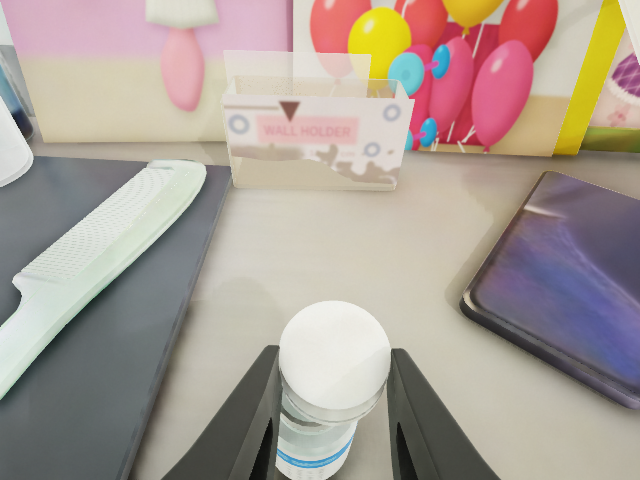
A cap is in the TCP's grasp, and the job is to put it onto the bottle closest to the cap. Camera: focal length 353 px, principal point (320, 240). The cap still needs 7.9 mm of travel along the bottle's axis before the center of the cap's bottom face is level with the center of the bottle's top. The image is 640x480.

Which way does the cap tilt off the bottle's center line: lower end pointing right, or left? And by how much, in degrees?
right, 1°
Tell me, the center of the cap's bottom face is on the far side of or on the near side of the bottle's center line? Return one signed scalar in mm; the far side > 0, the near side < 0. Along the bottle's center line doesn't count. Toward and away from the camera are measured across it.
1.7
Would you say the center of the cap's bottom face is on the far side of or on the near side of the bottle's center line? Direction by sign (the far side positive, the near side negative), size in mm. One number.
1.7
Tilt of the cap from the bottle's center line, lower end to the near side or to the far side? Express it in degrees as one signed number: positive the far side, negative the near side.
7
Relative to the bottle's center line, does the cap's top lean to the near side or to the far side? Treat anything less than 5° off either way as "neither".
near side
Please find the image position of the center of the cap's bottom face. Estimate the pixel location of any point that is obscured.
(332, 367)
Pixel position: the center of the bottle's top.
(311, 385)
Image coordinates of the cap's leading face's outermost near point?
(329, 425)
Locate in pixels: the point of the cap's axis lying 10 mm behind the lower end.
(334, 352)
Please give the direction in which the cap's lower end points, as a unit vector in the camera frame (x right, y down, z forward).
[-0.01, 0.64, 0.77]
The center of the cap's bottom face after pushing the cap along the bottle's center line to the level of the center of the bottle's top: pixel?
(331, 381)
